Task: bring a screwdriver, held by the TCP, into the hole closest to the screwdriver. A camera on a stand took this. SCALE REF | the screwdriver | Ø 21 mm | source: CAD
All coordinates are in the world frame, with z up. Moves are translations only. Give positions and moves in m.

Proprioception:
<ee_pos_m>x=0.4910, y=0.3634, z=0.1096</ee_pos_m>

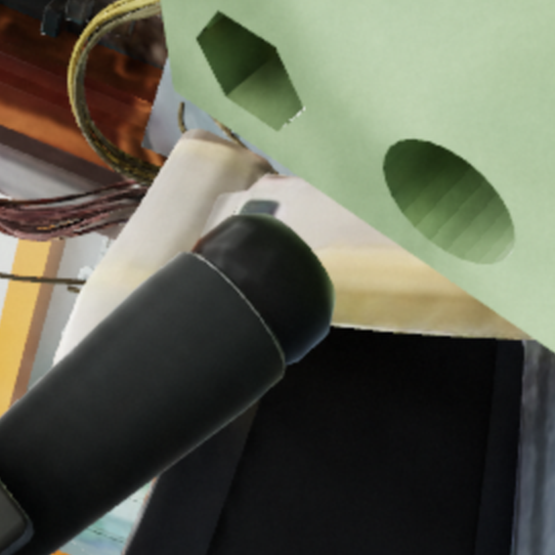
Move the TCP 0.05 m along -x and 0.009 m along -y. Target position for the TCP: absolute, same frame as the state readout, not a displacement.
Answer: x=0.4410, y=0.3544, z=0.1096
